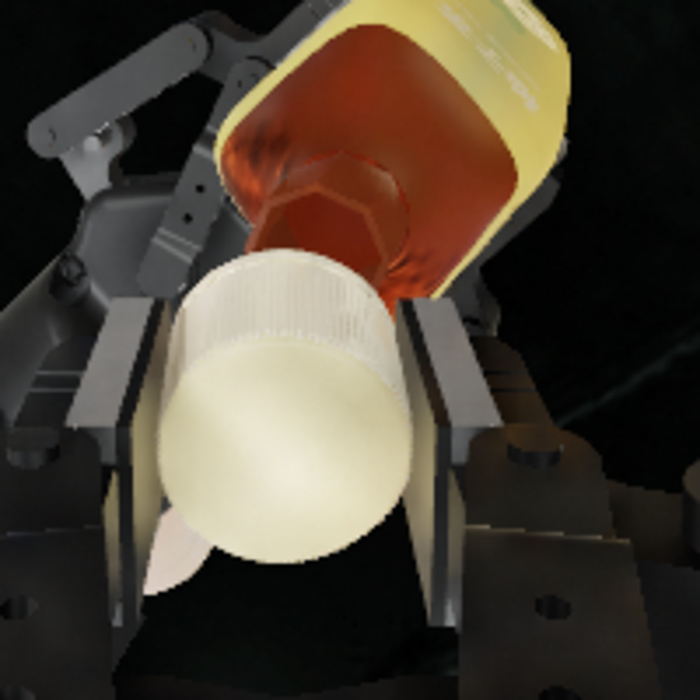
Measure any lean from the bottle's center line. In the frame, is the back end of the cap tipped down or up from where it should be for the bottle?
down
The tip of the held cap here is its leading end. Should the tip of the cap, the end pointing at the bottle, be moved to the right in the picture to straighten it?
Yes
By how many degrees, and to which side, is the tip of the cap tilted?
14° to the left
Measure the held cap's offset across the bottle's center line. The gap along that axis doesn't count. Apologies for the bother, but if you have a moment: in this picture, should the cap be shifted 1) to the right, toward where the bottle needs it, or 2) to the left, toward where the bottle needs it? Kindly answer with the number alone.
2
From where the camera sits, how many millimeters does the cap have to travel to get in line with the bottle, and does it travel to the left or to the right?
4 mm, to the left
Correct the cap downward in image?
No
